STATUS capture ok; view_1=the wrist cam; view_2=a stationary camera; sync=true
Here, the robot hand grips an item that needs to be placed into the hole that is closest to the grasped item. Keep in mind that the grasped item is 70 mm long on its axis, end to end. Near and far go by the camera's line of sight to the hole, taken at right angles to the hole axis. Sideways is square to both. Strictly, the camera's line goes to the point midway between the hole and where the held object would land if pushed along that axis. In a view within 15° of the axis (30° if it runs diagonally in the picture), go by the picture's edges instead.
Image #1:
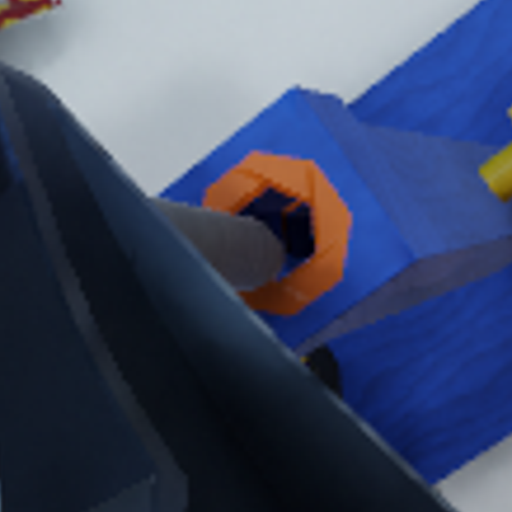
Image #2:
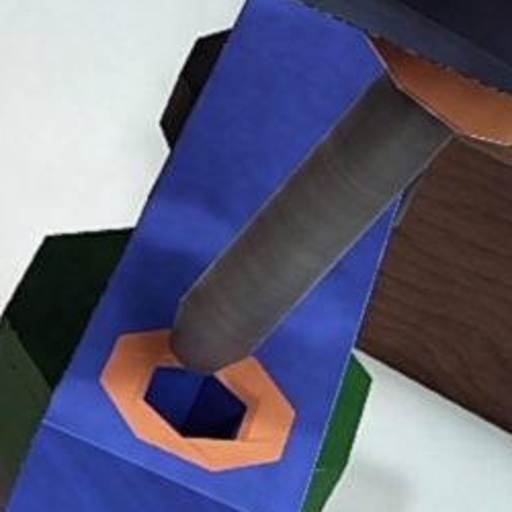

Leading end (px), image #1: [265, 258]
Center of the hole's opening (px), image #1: [272, 234]
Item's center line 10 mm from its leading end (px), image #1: [223, 251]
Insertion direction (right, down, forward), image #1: [0.41, 0.00, 0.91]
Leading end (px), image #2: [190, 354]
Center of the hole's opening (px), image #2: [198, 396]
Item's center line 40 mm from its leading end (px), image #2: [415, 106]
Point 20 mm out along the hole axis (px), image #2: [260, 267]
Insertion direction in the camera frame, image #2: [-0.24, 0.73, 0.64]
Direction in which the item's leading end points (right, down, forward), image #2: [-0.50, 0.65, 0.57]
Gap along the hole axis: 3.8 mm
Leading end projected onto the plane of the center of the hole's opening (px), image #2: [179, 378]
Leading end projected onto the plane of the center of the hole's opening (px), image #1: [274, 256]
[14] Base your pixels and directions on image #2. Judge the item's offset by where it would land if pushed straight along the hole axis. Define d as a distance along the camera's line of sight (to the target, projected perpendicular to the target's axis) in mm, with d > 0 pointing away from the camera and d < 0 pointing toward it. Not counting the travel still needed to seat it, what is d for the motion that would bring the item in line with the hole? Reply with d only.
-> -1.6
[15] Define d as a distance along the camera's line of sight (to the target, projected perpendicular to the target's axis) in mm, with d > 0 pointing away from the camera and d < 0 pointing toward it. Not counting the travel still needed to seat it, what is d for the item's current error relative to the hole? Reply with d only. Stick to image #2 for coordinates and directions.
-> 1.6
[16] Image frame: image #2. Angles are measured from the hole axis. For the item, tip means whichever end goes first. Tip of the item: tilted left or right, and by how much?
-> Left by 14.5°
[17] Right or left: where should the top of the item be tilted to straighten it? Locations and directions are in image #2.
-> left
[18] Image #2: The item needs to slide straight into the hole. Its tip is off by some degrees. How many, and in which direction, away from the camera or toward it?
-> 6.7 degrees, toward the camera.
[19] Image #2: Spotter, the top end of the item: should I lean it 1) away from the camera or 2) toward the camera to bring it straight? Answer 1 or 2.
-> 2
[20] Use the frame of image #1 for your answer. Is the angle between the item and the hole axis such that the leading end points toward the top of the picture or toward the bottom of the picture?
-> Down
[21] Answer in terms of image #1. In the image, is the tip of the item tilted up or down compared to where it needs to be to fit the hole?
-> down
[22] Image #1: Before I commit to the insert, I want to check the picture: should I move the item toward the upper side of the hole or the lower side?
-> Move it toward the upper side in the picture.
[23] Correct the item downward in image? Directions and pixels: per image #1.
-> No
